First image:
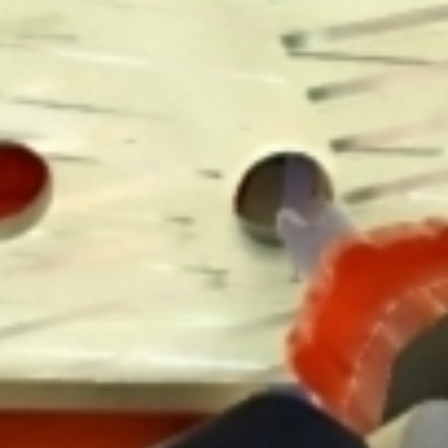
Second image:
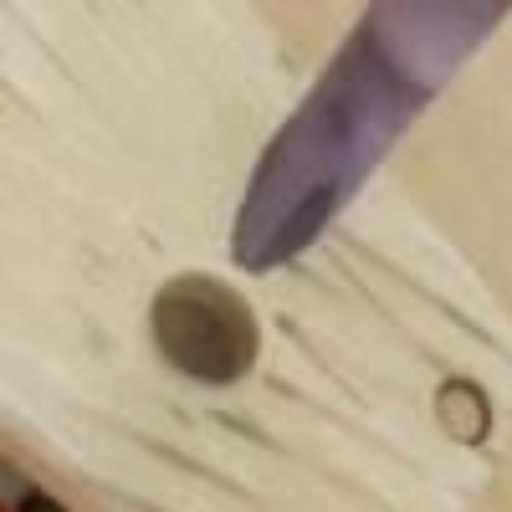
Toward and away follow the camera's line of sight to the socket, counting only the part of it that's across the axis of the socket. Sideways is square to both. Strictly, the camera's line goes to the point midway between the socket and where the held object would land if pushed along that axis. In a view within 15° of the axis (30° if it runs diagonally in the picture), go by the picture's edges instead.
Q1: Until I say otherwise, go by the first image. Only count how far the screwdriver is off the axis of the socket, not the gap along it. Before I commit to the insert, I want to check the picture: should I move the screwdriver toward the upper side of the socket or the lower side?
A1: Move it toward the lower side in the picture.
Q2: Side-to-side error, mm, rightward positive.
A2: -1.3 mm
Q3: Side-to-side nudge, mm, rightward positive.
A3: 1.3 mm
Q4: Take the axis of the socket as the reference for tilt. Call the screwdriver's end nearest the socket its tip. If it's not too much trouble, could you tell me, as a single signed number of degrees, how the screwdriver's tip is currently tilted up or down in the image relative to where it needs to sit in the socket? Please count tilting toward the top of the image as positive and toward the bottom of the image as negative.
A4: -8°
